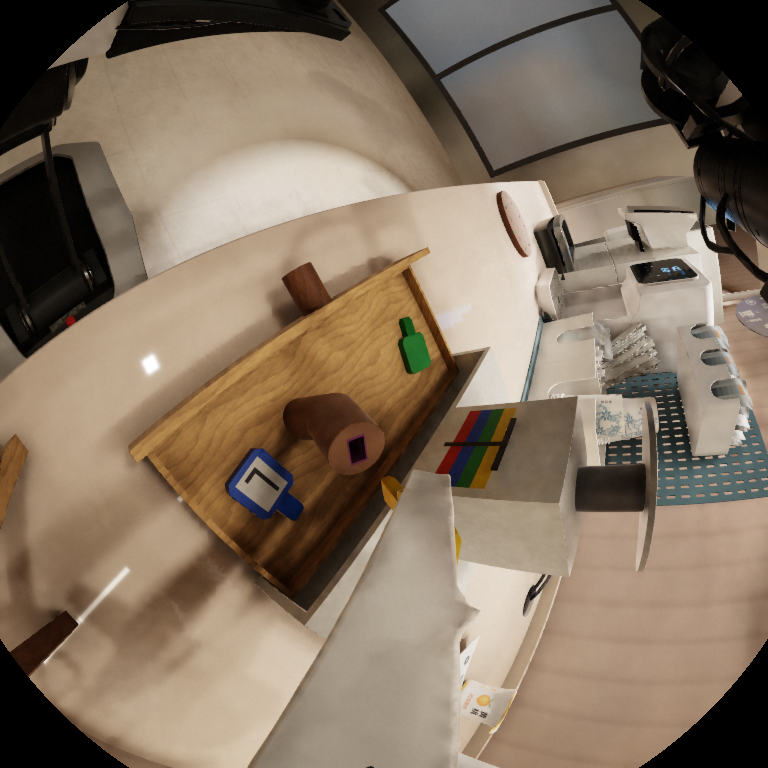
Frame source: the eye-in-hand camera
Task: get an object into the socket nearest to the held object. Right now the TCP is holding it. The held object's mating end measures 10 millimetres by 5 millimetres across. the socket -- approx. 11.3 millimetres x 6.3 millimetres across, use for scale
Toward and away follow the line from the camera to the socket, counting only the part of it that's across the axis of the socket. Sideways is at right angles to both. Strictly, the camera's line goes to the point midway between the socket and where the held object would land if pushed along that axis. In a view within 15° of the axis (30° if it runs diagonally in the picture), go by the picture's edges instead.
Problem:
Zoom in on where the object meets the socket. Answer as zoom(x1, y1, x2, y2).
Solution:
zoom(310, 400, 410, 500)
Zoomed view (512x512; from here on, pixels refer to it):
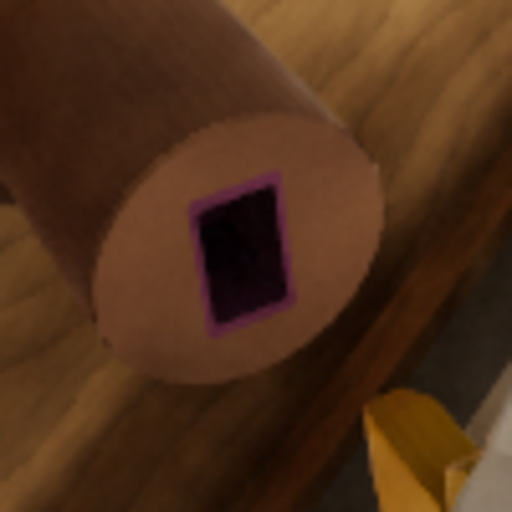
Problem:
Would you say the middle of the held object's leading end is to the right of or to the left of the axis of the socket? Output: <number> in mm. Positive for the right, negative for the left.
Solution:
0.0
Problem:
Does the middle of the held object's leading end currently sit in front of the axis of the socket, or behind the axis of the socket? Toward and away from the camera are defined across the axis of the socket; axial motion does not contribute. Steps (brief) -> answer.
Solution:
Leading end at (385, 432), socket at (243, 257)
Gap along the axis ≈ 15.9 mm
Pushed straight in, it lands at (282, 305)
Its miss has a component of 61.7 px away from the viewer
Scale that way ≈ 9.18 px/mm
Offset = 61.7 / 9.18 = 6.7 mm
Answer: behind
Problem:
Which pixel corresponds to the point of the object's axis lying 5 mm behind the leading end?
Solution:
(422, 475)
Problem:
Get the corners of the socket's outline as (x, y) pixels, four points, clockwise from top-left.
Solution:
(196, 213), (274, 183), (288, 297), (214, 327)
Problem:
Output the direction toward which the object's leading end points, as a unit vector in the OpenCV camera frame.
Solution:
[-0.50, -0.39, 0.78]
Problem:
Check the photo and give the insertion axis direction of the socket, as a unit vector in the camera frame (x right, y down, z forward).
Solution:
[-0.50, -0.40, 0.77]
